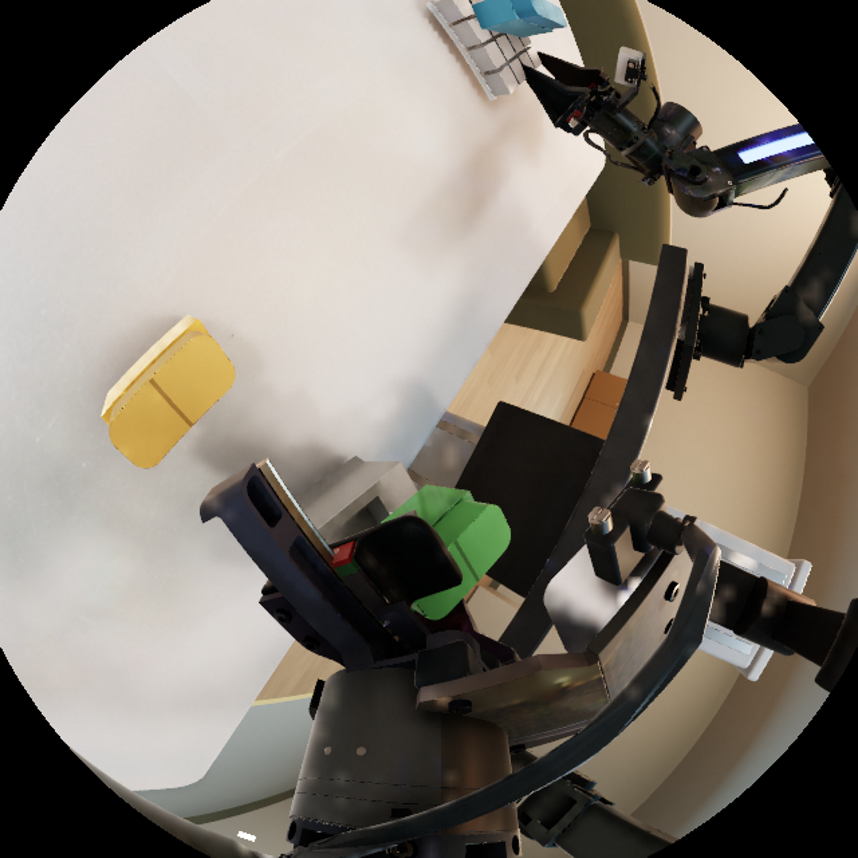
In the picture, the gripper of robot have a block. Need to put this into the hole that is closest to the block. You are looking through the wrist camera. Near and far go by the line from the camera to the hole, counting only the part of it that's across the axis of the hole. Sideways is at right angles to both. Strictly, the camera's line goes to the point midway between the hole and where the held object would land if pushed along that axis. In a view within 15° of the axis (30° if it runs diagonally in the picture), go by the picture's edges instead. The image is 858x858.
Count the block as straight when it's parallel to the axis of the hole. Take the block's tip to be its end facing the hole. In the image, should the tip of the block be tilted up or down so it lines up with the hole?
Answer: down
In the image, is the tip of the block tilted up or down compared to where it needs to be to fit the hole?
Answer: up
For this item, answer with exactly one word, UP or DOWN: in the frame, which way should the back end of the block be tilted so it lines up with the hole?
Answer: UP
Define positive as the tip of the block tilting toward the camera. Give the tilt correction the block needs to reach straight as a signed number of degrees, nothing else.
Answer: 2.5
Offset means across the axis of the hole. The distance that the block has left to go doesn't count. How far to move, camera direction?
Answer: 12.0 mm toward the camera.
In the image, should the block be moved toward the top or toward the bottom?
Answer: Bottom
